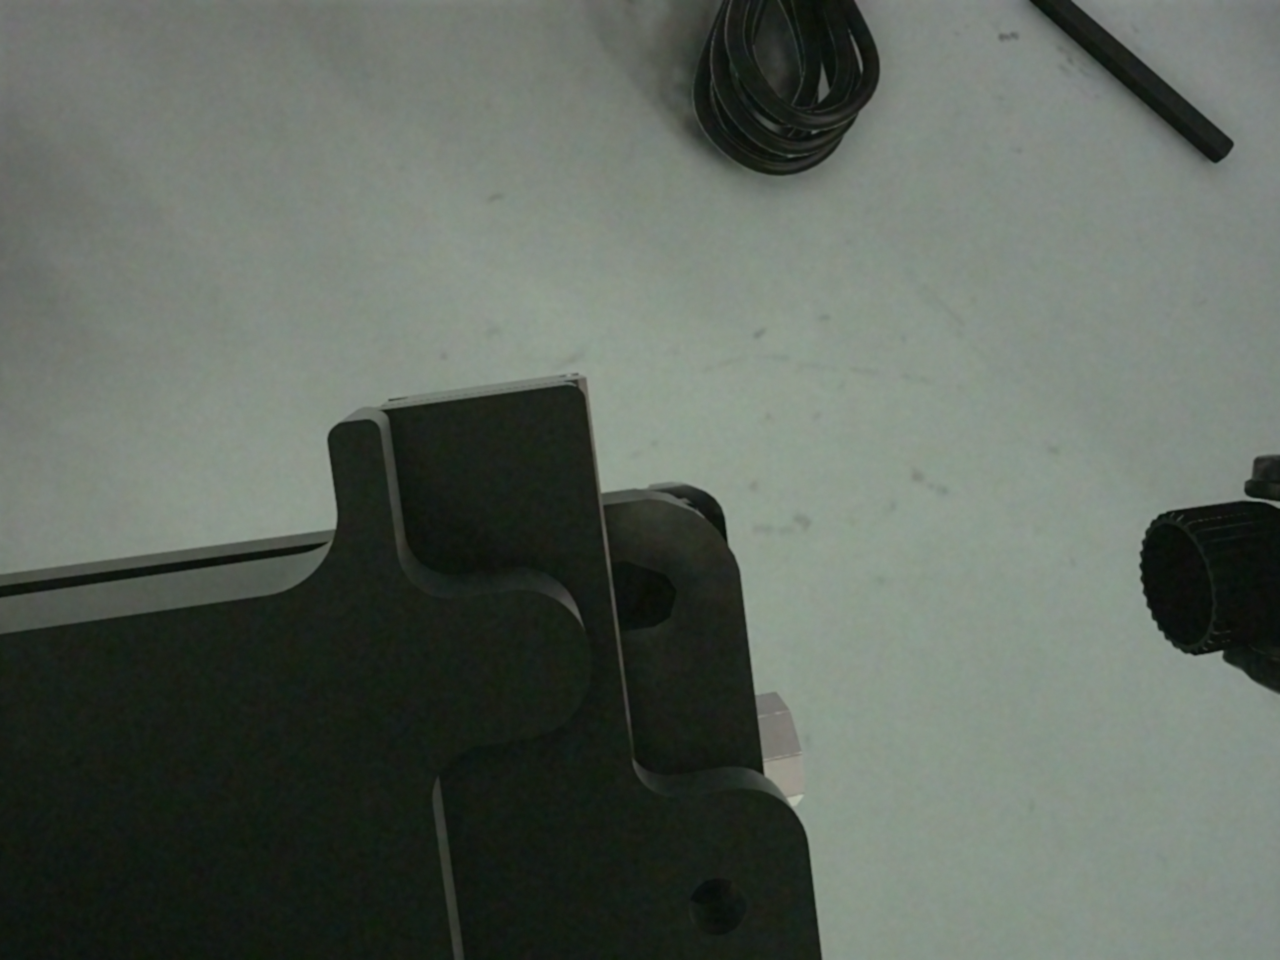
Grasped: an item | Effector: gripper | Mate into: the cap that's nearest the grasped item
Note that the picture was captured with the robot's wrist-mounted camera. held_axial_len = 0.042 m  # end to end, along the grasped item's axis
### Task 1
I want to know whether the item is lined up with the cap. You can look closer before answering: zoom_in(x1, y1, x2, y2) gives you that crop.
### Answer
zoom_in(570, 250, 1280, 960)
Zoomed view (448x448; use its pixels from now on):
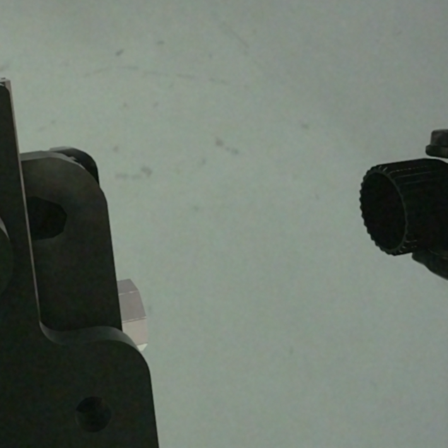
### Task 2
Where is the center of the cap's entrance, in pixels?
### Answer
(382, 210)
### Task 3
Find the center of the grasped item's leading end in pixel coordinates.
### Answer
(136, 314)
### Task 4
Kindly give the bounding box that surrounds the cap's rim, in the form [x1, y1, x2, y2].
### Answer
[361, 172, 405, 249]
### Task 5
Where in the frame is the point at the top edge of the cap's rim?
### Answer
(373, 172)
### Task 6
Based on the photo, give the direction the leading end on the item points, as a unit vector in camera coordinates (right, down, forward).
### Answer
[0.97, -0.16, 0.19]
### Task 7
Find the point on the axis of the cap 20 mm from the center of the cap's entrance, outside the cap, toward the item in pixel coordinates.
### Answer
(275, 230)
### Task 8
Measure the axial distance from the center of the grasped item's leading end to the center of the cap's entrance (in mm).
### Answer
45.4
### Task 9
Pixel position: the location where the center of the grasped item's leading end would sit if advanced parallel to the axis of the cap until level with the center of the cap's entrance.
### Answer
(382, 266)
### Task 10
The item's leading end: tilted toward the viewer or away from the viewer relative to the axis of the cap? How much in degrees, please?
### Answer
0 deg
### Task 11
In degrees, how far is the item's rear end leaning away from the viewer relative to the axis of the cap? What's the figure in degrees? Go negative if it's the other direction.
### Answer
0
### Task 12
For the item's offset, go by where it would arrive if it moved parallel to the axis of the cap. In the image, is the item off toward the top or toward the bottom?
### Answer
Bottom
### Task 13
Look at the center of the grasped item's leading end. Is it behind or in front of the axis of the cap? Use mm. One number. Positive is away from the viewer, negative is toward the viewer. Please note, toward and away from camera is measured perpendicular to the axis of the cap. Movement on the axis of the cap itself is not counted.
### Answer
+4.3
